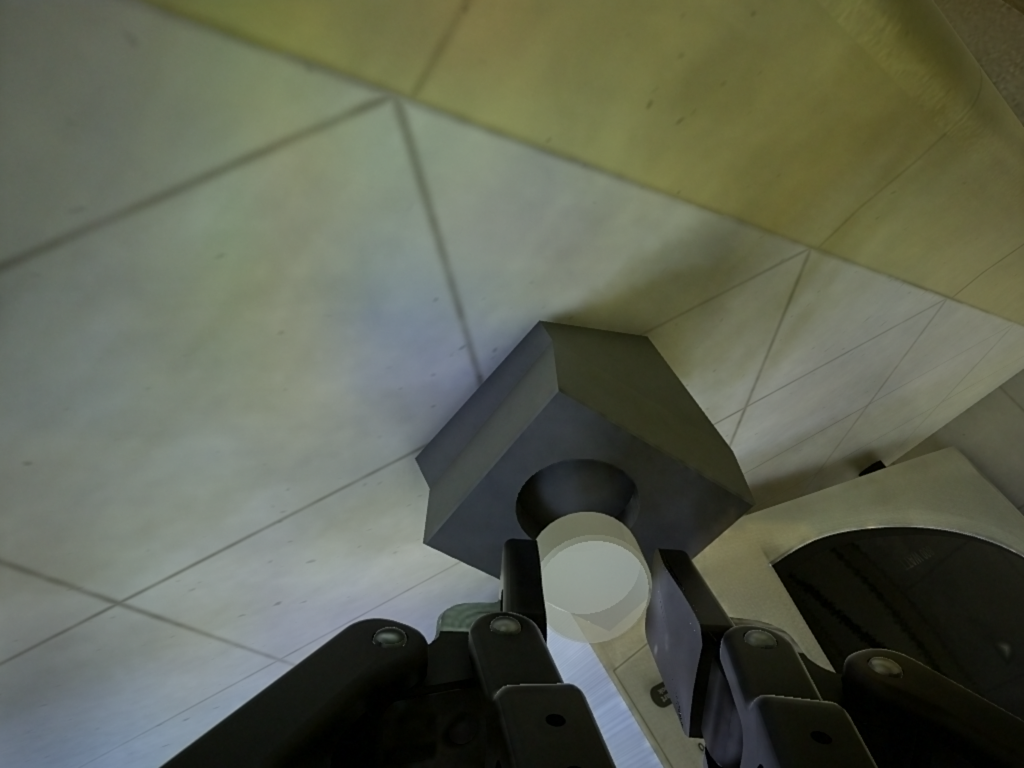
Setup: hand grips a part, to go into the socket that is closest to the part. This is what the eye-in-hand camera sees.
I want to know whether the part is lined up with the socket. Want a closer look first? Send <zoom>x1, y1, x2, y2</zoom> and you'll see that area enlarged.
<zoom>440, 390, 720, 670</zoom>
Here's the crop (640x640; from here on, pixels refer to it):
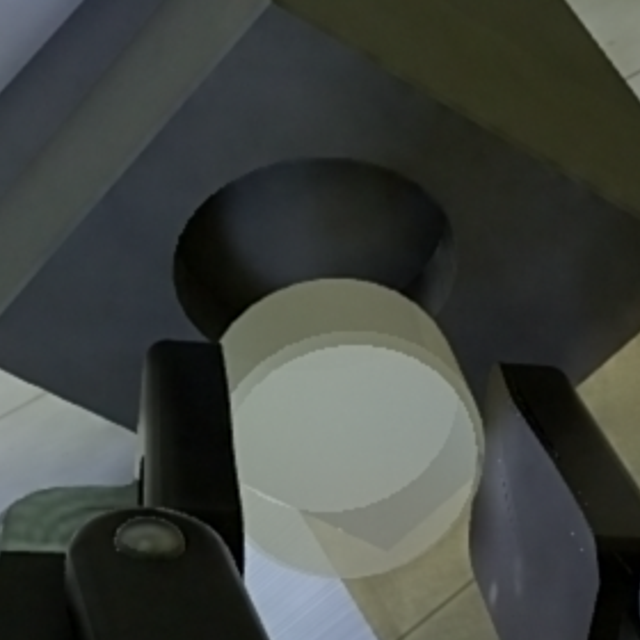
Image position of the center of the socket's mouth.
(315, 268)
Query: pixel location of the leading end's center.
(330, 397)
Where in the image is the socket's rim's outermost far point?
(328, 370)
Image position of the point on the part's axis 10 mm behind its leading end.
(344, 446)
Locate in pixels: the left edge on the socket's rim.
(173, 285)
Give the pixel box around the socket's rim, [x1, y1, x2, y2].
[172, 156, 457, 371]
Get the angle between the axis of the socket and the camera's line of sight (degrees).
43 degrees
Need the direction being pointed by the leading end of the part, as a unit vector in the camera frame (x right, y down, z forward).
[-0.04, -0.25, 0.97]
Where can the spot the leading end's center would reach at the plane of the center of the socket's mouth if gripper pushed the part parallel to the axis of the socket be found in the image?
(323, 344)
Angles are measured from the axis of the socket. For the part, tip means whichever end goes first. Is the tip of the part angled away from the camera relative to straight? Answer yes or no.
yes
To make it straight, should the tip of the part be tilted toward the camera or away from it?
The tip should be tilted 18° toward the camera.
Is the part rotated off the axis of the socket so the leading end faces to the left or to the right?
left
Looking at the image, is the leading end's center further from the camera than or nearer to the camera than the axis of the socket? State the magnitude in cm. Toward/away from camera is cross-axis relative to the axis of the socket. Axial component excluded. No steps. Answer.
further, 1.11 cm
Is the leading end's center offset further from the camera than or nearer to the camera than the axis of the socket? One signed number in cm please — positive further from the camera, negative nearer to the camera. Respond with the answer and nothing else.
1.11
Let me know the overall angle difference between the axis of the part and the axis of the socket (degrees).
18 degrees
